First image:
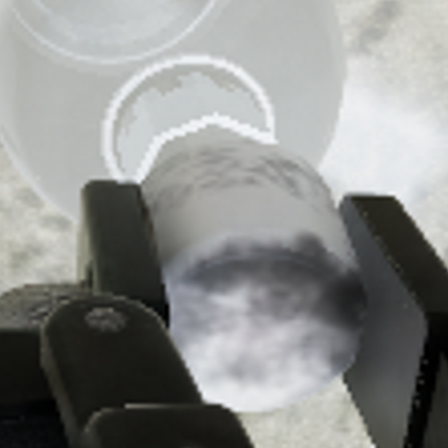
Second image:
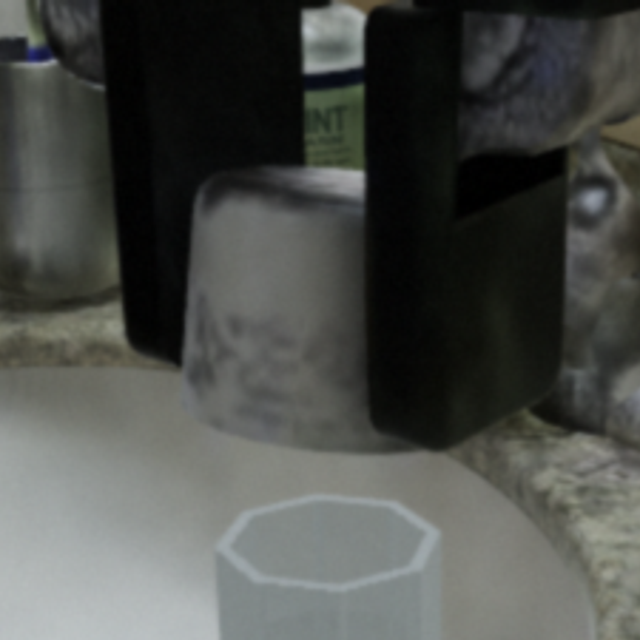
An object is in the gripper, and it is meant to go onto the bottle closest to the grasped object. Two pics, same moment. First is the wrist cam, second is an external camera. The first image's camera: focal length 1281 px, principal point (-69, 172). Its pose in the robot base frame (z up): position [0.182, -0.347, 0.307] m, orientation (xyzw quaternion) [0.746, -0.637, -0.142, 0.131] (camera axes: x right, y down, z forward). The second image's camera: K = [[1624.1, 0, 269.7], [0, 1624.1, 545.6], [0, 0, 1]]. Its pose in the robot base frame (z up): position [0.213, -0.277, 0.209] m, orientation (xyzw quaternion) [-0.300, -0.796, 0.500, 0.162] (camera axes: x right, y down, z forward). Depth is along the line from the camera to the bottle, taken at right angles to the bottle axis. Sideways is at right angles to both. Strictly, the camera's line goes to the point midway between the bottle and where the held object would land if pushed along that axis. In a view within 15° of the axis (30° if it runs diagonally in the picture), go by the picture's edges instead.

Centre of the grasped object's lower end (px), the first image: (227, 230)
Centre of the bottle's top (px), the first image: (209, 188)
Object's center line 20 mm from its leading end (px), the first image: (250, 323)
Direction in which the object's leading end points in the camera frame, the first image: [0.06, -0.53, 0.84]
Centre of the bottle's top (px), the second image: (328, 538)
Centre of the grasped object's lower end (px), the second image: (324, 411)
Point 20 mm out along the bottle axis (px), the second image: (322, 354)
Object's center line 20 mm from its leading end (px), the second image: (344, 208)
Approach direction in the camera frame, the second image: [0.04, 0.89, 0.45]
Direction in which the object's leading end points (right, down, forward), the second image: [-0.09, 0.94, 0.34]
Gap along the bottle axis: 14 mm
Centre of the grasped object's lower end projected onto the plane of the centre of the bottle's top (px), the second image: (327, 537)
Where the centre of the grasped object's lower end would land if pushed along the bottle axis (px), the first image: (211, 190)

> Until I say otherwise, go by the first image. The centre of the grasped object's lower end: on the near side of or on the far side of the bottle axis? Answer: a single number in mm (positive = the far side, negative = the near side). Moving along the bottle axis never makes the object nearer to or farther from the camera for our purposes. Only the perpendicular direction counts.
0

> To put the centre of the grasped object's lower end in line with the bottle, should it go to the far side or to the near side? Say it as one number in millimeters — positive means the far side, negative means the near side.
0

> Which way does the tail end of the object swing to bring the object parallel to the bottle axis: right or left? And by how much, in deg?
Right, 5 degrees

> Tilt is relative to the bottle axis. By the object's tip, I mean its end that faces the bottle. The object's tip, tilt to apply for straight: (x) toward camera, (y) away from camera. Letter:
y

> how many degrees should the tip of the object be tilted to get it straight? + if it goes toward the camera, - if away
-9°

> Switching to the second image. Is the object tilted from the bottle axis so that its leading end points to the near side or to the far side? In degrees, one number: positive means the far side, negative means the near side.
-7

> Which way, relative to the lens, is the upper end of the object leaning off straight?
Away from the lens
